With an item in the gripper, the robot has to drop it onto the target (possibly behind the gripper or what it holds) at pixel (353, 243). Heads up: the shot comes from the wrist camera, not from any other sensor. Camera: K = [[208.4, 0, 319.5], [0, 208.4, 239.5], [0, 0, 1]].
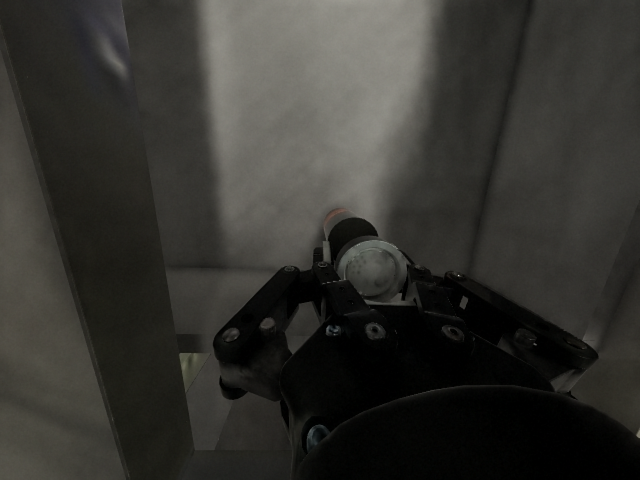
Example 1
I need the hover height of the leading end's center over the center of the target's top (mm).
33.6

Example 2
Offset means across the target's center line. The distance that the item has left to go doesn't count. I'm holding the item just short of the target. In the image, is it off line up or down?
down

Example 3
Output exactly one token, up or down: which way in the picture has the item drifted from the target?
down

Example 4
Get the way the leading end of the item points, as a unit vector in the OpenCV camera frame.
[-0.02, -0.25, 0.97]

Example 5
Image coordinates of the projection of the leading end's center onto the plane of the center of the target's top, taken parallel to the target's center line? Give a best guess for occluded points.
(356, 250)

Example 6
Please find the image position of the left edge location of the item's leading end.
(334, 266)

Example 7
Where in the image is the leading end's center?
(366, 266)

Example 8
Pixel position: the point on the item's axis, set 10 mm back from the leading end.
(370, 272)

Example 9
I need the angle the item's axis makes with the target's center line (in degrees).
0
